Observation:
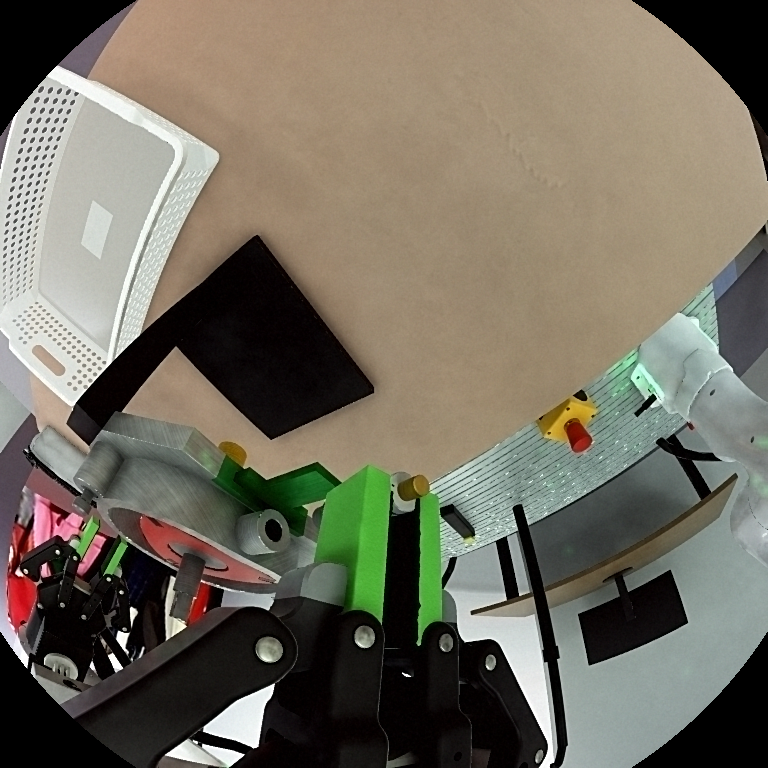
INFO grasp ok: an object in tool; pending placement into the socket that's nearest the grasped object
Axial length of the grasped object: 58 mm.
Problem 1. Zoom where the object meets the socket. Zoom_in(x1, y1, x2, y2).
zoom_in(240, 480, 360, 600)
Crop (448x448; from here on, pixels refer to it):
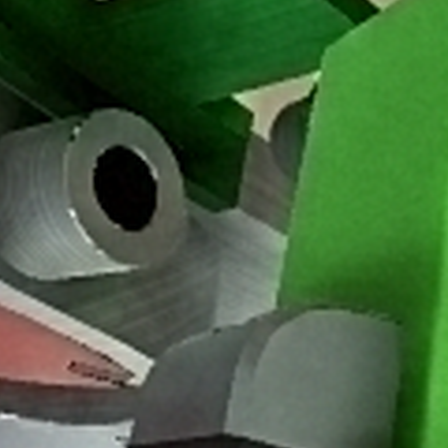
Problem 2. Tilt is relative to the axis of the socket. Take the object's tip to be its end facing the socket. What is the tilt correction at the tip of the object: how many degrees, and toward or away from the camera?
25° toward the camera
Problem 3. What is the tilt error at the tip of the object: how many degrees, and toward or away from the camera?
25° away from the camera
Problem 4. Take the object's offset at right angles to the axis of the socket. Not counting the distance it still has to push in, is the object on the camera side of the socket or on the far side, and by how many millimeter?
On the far side, 2.1 mm.
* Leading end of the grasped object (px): (309, 144)
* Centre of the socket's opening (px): (127, 187)
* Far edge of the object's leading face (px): (347, 133)
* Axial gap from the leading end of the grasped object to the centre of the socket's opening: 26.9 mm
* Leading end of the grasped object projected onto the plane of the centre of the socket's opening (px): (139, 186)
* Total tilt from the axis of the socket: 25°
